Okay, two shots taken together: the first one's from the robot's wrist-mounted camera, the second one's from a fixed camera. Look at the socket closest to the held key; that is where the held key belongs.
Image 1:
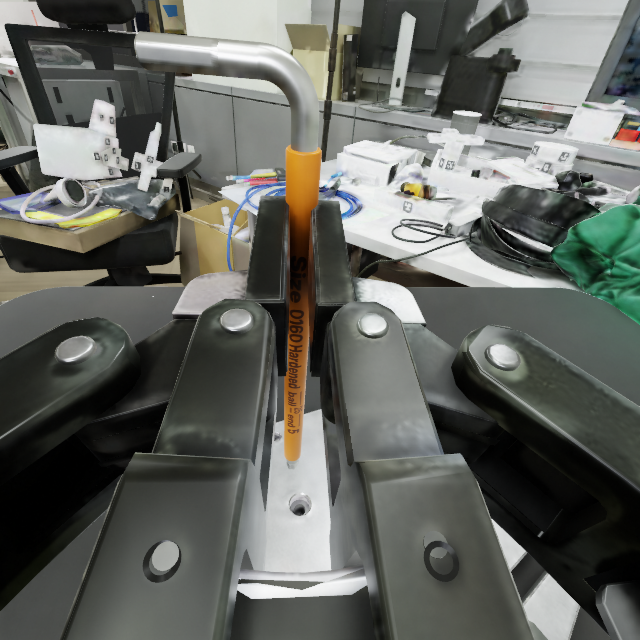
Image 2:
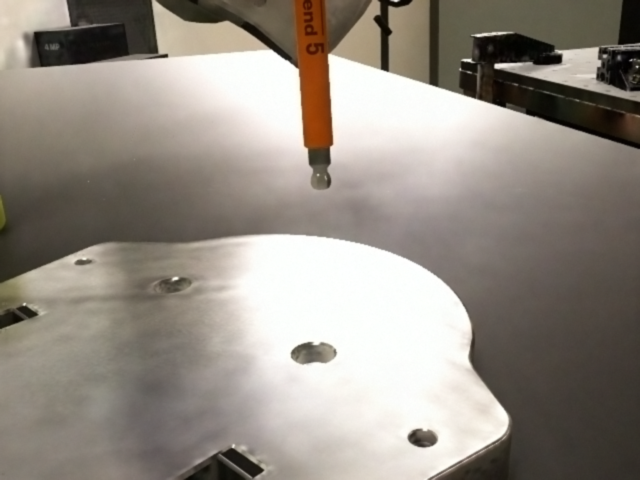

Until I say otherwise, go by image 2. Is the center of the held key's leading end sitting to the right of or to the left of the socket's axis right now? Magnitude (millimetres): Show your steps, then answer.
Bottom at [321, 188], socket at [313, 353]
Gap along the axis ≈ 46.3 mm
Pushed straight in, it lands at [328, 342]
Its miss has a component of 15.3 px to the right
Scale that way ≈ 3.51 px/mm
Offset = 15.3 / 3.51 = 4.4 mm
Answer: 4.4 mm right

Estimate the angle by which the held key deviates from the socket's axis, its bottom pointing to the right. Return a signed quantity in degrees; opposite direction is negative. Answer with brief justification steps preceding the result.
Bottom at [321, 188]
30 mm back along its center line: [314, 72]
If it were straight, that would be at [316, 73]
The difference has a component of 1.6 px to the left
At about 3.99 px/mm, that's 1.6 / 3.99 = 0.4 mm
Its top leans asin(0.4 / 30) = 1° that way, so its bottom points to the right
Answer: 1

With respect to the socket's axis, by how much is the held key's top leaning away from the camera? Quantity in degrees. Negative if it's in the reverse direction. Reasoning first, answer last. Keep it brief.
If it were straight, the held key would be seen about 73° from end-on
It's seen about 78° from end-on
Its top leans 78 - 73 = 5° further from the camera, so its bottom points nearer to the camera
Answer: 5

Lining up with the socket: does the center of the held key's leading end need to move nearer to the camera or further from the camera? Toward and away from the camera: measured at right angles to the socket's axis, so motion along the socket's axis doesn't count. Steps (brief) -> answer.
Image 2: bottom at [321, 188], socket at [313, 353]
Image 1: bottom at [292, 465], socket at [300, 504]
Let g be the gap along the axis, d the offset away from image 2's camera, and s the offset to the right in image 2
s ≈ 4.3 mm
In image 2 it looks 42.9 mm out along the axis: 0.86 g + 0.51 d - 0.01 s = 42.9
In image 1 it looks 16.0 mm out along the axis: 0.45 g - 0.89 d + 0.12 s = 16.0
Solving: g = 46.4 mm, d = 6.0 mm
Answer: Nearer
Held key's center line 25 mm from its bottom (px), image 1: [293, 437]
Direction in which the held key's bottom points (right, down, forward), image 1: [-0.07, 0.75, 0.66]
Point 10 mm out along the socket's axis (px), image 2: [311, 321]
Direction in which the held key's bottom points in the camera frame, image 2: [0.06, 0.96, 0.28]
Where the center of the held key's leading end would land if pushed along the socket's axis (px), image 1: [290, 513]

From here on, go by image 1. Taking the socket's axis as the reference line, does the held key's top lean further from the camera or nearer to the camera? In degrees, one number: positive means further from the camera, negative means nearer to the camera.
-5

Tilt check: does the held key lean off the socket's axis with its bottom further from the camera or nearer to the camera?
Further

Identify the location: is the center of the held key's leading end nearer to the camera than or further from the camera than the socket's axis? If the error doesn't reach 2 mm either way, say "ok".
Nearer

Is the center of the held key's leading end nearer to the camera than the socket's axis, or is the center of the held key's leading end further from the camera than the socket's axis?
Nearer
